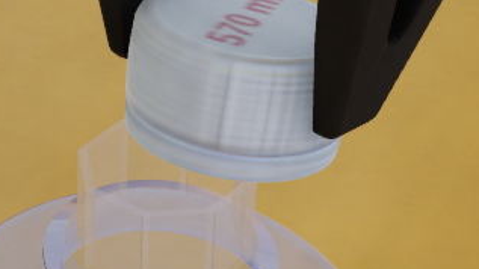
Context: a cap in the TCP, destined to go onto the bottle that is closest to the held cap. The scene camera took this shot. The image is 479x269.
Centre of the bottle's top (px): [166, 164]
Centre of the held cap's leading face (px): [230, 134]
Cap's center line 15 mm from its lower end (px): [246, 41]
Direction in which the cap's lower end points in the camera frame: [-0.17, 0.89, 0.42]
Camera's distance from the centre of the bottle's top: 28.7 cm
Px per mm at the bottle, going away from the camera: 3.8
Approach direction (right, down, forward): [-0.08, 0.81, 0.58]
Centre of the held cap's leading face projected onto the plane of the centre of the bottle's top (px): [228, 175]
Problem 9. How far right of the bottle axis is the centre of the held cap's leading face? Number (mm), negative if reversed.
9.3
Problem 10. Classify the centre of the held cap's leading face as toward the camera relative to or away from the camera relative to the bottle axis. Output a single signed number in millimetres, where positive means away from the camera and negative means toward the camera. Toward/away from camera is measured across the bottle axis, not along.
-2.0
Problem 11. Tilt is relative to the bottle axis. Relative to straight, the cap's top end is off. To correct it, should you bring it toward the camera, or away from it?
toward
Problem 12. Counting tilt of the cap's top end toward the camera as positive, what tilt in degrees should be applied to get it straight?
9.8°
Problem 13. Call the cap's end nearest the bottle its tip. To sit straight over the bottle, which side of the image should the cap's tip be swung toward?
Right
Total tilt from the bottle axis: 11.3°
